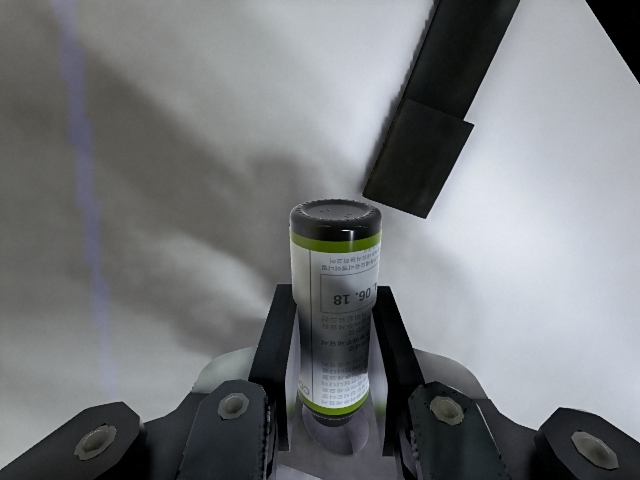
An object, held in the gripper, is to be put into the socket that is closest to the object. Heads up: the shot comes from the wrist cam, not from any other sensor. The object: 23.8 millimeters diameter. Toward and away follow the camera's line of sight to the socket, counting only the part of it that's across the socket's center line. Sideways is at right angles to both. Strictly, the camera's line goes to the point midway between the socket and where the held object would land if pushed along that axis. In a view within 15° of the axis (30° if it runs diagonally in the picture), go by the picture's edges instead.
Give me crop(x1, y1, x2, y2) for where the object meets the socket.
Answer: crop(260, 100, 640, 480)
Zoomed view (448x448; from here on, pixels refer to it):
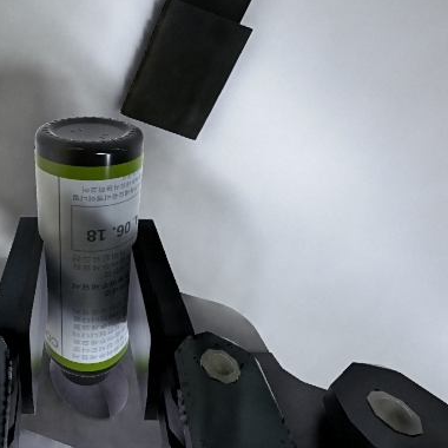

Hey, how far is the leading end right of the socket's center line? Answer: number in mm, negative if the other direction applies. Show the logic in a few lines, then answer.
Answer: Leading end at x=85, y=359, socket at x=89, y=374
Gap along the axis ≈ 5.3 mm
Pushed straight in, it lands at x=79, y=371
Its miss has a component of 10.4 px left
Scale that way ≈ 3.55 px/mm
Offset = 10.4 / 3.55 = 2.9 mm
So: -2.9

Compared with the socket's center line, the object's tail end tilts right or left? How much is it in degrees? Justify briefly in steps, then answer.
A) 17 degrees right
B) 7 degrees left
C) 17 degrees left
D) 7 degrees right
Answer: Leading end at x=85, y=359
50 mm back along its center line: x=87, y=209
If it were straight, that would be at x=156, y=220
The difference has a component of 63.8 px left
At about 4.25 px/mm, that's 63.8 / 4.25 = 15.0 mm
Its tail end leans asin(15.0 / 50) = 17° that way, so its leading end points right
So: C

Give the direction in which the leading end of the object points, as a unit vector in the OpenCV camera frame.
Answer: [0.00, 0.93, 0.38]

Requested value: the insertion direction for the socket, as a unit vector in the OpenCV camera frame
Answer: [-0.32, 0.87, 0.37]

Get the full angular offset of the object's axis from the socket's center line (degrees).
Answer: 19 degrees
